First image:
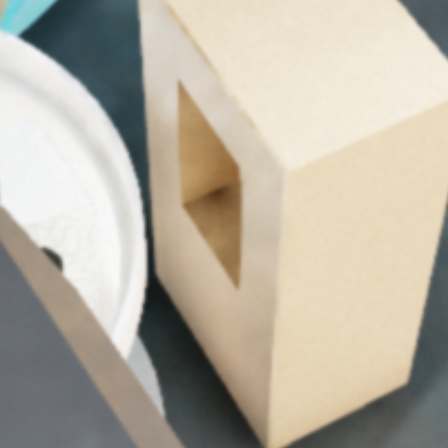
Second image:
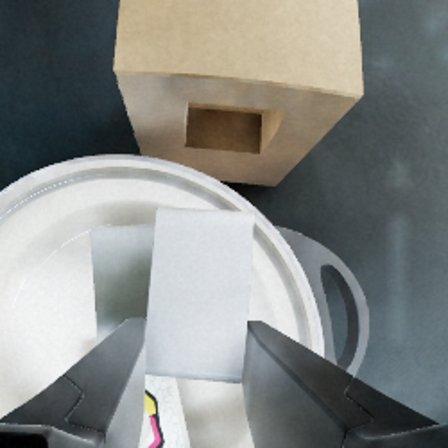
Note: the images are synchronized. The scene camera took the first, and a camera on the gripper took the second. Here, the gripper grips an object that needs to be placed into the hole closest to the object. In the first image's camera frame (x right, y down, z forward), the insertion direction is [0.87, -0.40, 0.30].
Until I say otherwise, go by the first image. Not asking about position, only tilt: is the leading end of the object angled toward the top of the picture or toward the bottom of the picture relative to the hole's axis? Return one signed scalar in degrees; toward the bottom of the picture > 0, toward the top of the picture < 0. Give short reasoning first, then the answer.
Leading end at (70, 231)
10 mm back along its center line: (16, 251)
If it were straight, that would be at (17, 254)
The difference has a component of 3.5 px toward the top of the picture
At about 5.92 px/mm, that's 3.5 / 5.92 = 0.6 mm
Its tail end leans asin(0.6 / 10) = 3° that way, so its leading end points toward the bottom of the picture
Final answer: 3
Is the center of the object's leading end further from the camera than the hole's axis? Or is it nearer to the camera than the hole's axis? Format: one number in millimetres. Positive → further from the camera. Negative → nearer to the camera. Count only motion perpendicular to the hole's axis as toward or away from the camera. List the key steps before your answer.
The first image: leading end at (70, 231), hole at (209, 188)
The second image: leading end at (208, 226), hole at (228, 131)
Let g be the gap along the axis, d the offset away from the first image's camera, and s the offset downward in the first image
s ≈ -3.1 mm
In the first image it looks 24.6 mm out along the axis: 0.96 g + 0.28 d = 24.6
In the second image it looks -3.8 mm across the axis (right is positive): -0.6 d + 0.8 s = -3.8
Solving: g = 25.0 mm, d = 2.2 mm
Final answer: 2.2
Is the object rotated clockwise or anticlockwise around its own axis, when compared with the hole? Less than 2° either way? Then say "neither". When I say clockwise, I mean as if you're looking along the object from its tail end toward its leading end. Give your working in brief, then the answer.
Across its leading end, its midline runs from (44, 191) to (98, 272)
Matched to the hole, that would run from (44, 187) to (98, 276)
So it's rolled about 6° anticlockwise
Final answer: Anticlockwise
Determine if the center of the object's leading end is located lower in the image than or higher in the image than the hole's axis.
Higher
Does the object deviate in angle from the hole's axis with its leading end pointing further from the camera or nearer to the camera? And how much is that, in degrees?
Further, 6°
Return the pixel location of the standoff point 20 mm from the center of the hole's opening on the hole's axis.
(106, 234)
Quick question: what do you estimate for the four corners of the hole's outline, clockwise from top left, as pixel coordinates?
(176, 75), (243, 172), (240, 294), (180, 203)
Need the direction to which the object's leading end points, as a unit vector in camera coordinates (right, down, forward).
[0.86, -0.33, 0.39]
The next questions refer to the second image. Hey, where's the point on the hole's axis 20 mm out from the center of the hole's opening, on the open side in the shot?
(224, 207)
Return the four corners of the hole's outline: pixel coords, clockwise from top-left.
(184, 102), (288, 112), (262, 154), (183, 147)
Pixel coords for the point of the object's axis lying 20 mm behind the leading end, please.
(202, 306)
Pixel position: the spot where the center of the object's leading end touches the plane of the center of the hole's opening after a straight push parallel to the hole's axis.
(214, 130)
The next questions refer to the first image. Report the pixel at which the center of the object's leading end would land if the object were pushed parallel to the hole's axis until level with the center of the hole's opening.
(199, 174)
